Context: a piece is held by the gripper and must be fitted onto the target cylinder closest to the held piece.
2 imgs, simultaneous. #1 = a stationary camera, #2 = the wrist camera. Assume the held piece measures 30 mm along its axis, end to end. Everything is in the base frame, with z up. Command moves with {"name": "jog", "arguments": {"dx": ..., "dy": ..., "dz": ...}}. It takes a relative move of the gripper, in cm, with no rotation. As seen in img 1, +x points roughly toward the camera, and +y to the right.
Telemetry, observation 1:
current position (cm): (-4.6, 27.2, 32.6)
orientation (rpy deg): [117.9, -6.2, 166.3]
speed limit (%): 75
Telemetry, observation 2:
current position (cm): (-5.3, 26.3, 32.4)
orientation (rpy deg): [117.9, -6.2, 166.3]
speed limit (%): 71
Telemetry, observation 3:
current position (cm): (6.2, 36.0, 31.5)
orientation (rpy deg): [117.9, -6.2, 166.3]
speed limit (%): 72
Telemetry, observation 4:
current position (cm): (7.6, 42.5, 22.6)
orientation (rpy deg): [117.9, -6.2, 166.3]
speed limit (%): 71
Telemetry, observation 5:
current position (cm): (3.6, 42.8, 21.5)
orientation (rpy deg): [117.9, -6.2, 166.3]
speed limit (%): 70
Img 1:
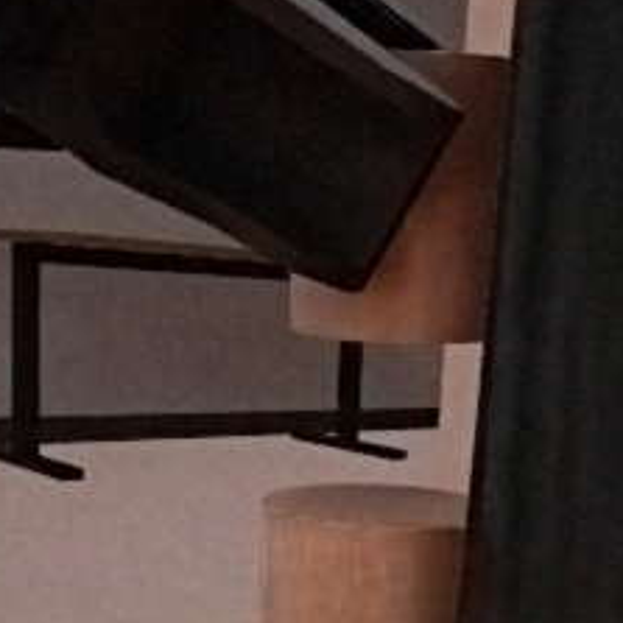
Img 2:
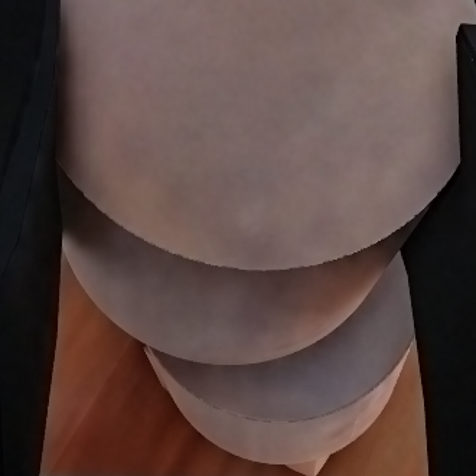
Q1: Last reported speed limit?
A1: 70%
